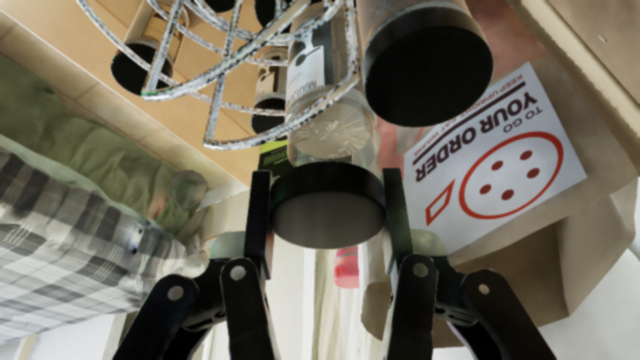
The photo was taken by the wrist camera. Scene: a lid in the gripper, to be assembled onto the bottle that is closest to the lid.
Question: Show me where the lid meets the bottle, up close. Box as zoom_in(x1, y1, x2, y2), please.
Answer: zoom_in(220, 80, 440, 300)
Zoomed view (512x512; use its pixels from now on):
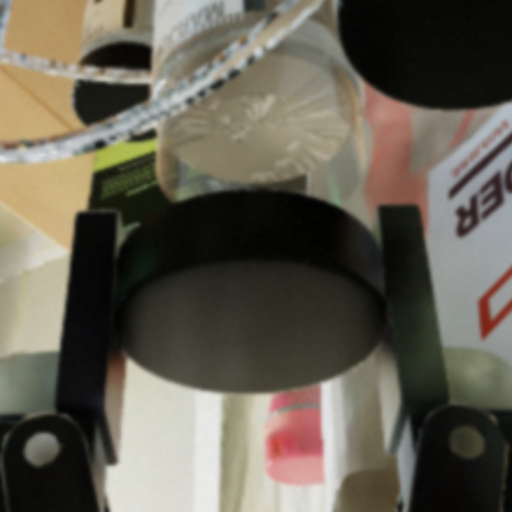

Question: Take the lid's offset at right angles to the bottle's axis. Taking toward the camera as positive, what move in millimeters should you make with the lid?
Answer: -2.9 mm

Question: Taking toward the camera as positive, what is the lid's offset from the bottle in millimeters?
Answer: 2.9 mm
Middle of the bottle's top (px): [258, 124]
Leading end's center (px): [248, 271]
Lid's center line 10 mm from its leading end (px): [250, 322]
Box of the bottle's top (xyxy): [164, 53, 352, 183]
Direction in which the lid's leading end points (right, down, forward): [-0.01, -0.80, 0.60]
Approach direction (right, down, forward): [-0.01, -0.81, 0.59]
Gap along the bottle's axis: 36.7 mm
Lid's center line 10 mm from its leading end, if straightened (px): [250, 322]
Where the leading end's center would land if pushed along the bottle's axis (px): [244, 114]
